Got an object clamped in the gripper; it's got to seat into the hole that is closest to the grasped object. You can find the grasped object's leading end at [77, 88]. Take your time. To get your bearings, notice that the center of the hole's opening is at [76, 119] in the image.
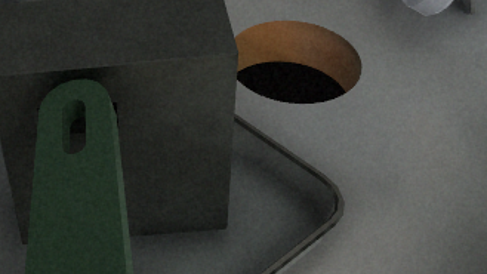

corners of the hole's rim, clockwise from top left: [33, 108], [116, 101], [119, 130], [38, 137]
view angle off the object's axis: 46°
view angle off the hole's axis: 43°
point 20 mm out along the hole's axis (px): [78, 166]
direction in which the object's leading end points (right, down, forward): [0.00, -0.76, 0.65]
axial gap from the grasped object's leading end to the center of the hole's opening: 2.3 mm
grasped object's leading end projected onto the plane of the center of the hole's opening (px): [77, 83]
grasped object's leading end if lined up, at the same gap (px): [76, 124]

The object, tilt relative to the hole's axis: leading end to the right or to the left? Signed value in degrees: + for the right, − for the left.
+2

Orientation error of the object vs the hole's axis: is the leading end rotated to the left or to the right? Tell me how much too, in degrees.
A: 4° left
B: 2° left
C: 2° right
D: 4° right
C

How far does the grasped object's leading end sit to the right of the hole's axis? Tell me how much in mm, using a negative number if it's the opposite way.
+0.7

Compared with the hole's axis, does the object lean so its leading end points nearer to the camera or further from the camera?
nearer

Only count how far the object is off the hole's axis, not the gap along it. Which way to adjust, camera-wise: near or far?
Far.

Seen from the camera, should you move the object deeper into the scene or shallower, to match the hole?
Deeper

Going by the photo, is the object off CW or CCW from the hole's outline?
It's off 11° CCW.

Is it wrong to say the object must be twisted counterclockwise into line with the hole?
Yes

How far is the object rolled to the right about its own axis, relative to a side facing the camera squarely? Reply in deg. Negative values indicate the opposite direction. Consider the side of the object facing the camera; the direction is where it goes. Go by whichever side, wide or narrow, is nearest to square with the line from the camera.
-16
